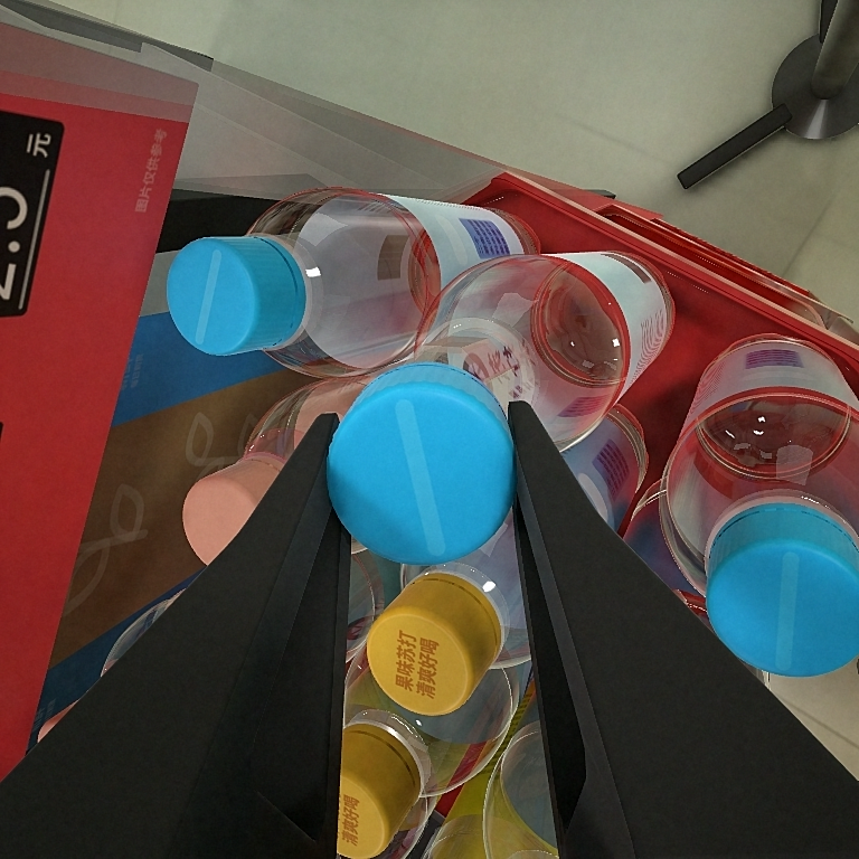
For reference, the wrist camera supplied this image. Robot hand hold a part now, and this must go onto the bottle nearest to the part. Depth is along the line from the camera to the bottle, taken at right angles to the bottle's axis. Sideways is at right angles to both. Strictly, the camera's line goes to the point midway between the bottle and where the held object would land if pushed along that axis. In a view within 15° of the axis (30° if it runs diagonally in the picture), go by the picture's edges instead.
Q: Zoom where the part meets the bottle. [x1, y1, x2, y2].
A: [280, 230, 700, 650]
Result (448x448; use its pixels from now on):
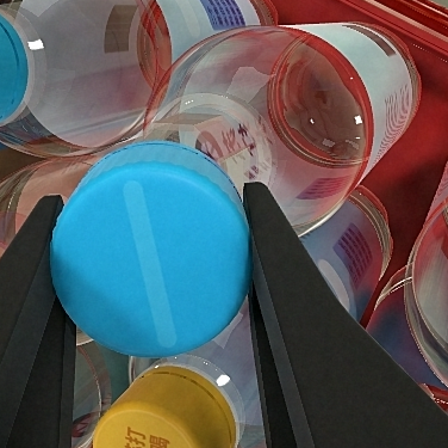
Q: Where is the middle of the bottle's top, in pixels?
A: (172, 177)
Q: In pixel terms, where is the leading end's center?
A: (156, 229)
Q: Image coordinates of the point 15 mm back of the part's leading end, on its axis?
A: (152, 255)
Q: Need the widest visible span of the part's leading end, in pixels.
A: 179 px
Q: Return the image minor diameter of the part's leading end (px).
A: 172 px
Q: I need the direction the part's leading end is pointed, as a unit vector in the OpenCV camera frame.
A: [0.04, -0.23, 0.97]
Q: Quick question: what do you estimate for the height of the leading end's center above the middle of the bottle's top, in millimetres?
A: 31.1 mm
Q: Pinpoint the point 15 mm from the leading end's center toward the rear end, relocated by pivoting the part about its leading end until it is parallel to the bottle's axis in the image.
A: (114, 255)
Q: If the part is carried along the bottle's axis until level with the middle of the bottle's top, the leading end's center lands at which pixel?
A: (220, 190)
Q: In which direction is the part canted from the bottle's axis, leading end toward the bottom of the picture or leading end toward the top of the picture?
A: Up
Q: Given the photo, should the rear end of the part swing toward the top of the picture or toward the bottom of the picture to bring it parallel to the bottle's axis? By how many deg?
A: Up, 9.8°
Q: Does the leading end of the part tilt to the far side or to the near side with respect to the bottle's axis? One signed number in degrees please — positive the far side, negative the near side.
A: 20.0
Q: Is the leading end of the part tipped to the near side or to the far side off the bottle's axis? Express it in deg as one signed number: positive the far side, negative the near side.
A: 20.0
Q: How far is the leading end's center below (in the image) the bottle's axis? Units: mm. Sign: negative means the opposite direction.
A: 7.0
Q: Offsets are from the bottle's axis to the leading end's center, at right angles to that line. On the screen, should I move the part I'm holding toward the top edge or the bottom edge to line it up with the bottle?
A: top
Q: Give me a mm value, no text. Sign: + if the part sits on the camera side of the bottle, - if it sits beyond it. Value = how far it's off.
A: 8.3
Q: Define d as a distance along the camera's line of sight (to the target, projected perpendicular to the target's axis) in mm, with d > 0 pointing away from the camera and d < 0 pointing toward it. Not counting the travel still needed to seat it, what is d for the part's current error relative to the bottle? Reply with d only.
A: -8.3
